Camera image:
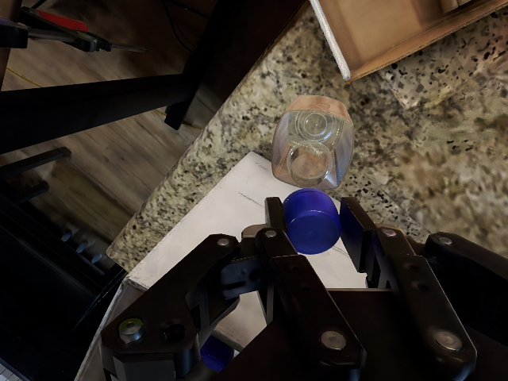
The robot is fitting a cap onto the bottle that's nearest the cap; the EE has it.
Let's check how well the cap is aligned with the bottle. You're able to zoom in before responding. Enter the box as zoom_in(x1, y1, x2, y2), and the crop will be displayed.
zoom_in(220, 110, 370, 260)
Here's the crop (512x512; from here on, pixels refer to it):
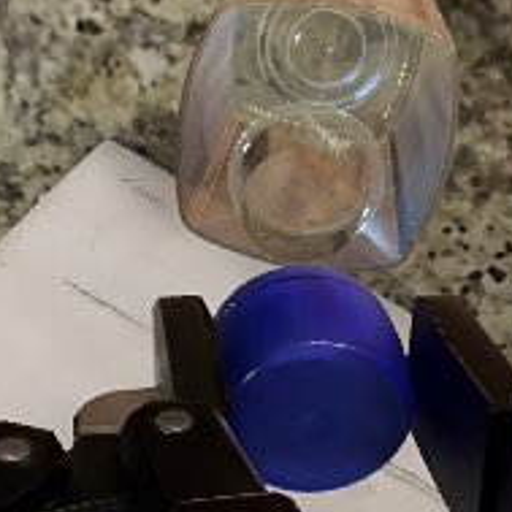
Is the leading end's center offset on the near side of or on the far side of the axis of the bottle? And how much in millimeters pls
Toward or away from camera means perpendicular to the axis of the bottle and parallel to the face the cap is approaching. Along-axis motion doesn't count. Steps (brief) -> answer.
Leading end at [296, 340], bottle at [300, 207]
Gap along the axis ≈ 37.0 mm
Pushed straight on, it lands at [306, 260]
Its miss has a component of 52.1 px to the far side
Scale that way ≈ 4.92 px/mm
Offset = 52.1 / 4.92 = 10.6 mm
=> 10.6 mm to the far side
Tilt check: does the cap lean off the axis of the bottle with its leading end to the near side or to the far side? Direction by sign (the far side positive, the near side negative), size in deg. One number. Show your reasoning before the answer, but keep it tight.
Leading end at [296, 340]
20 mm back along its center line: [315, 417]
If it were straight, that would be at [289, 397]
The difference has a component of 17.8 px to the far side
At about 6.0 px/mm, that's 17.8 / 6.0 = 3.0 mm
Its tail end leans asin(3.0 / 20) = 9° that way, so its leading end points to the near side
=> -9
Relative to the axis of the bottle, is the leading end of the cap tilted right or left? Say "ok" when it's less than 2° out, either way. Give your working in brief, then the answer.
Leading end at [296, 340]
20 mm back along its center line: [315, 417]
If it were straight, that would be at [289, 397]
The difference has a component of 28.7 px right
At about 6.89 px/mm, that's 28.7 / 6.89 = 4.2 mm
Its tail end leans asin(4.2 / 20) = 12° that way, so its leading end points left
=> Left
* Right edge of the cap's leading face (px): [387, 343]
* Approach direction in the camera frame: [0.20, -0.36, 0.91]
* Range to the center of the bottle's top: 21.4 cm
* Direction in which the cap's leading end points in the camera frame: [0.00, -0.52, 0.86]
